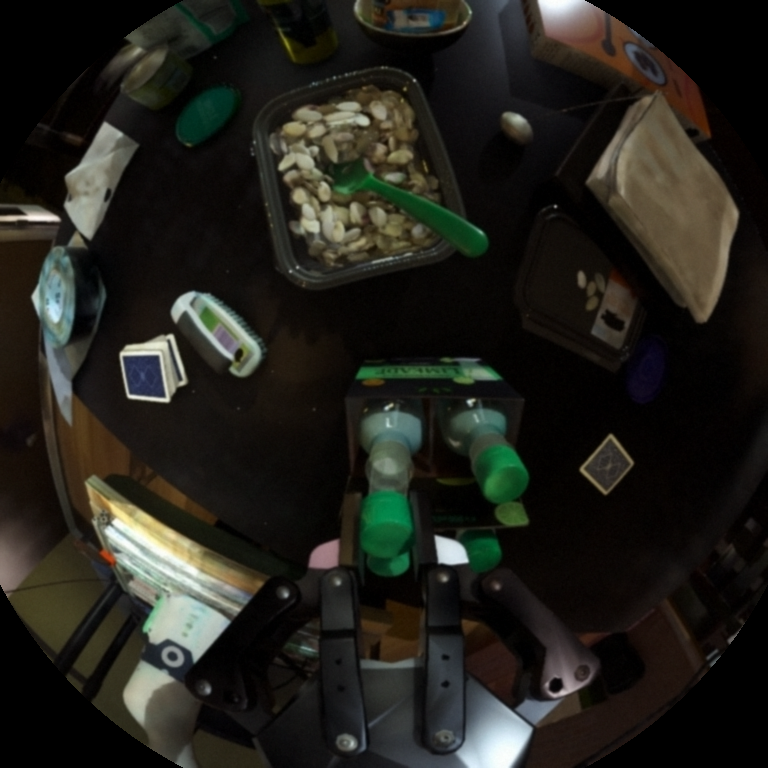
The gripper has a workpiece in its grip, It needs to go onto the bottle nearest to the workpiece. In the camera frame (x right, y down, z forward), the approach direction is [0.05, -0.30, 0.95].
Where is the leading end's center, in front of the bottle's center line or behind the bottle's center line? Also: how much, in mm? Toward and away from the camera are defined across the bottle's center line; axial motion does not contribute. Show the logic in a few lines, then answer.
Leading end at [385, 510], bottle at [388, 492]
Gap along the axis ≈ 10.4 mm
Pushed straight on, it lands at [386, 496]
Its miss has a component of 4.9 px away from the viewer
Scale that way ≈ 1.57 px/mm
Offset = 4.9 / 1.57 = 3.1 mm
Final answer: Behind, 3.1 mm
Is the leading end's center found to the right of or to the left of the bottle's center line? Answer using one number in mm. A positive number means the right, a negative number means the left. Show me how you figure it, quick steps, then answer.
Leading end at [385, 510], bottle at [388, 492]
Gap along the axis ≈ 10.4 mm
Pushed straight on, it lands at [386, 496]
Its miss has a component of 1.8 px to the left
Scale that way ≈ 2.05 px/mm
Offset = 1.8 / 2.05 = 0.9 mm
Final answer: -0.9
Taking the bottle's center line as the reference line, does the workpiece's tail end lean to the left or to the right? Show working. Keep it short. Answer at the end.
Leading end at [385, 510]
10 mm back along its center line: [386, 525]
If it were straight, that would be at [384, 525]
The difference has a component of 2.0 px to the right
At about 2.3 px/mm, that's 2.0 / 2.3 = 0.9 mm
Its tail end leans asin(0.9 / 10) = 5° that way, so its leading end points to the left
Final answer: Right
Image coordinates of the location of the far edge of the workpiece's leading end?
[384, 528]
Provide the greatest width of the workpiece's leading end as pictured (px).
53 px
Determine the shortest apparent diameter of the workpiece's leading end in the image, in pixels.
38 px
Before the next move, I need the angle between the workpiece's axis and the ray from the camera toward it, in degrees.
42°
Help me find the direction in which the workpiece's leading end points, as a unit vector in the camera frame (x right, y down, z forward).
[-0.04, -0.30, 0.95]
